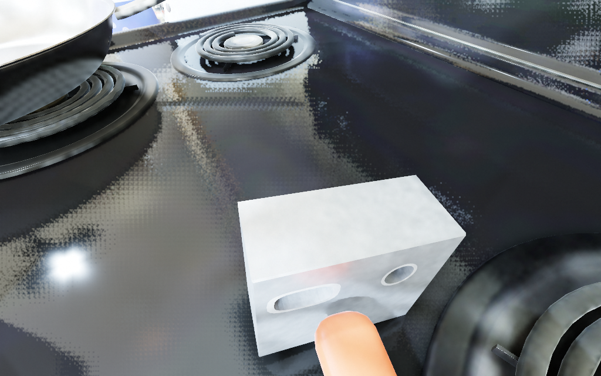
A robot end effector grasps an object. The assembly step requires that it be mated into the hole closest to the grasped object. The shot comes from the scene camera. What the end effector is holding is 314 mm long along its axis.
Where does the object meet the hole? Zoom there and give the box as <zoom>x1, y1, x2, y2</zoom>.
<zoom>240, 206, 410, 376</zoom>
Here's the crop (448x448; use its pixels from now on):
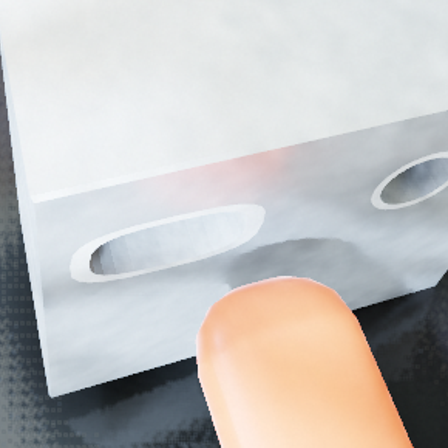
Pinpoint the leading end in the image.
(256, 289)
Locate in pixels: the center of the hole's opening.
(170, 243)
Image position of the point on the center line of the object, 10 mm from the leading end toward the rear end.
(295, 391)
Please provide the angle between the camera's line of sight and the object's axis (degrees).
70
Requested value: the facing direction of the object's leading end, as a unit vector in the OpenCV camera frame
[-0.28, -0.66, 0.70]
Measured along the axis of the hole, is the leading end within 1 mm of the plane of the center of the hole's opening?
No
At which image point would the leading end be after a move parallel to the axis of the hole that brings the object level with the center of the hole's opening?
(235, 231)
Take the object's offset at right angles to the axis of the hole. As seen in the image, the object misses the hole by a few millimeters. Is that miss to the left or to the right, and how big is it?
To the right, 7 mm
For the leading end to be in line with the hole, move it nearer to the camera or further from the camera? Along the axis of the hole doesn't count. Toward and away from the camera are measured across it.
Nearer
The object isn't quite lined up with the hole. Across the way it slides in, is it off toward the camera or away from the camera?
away
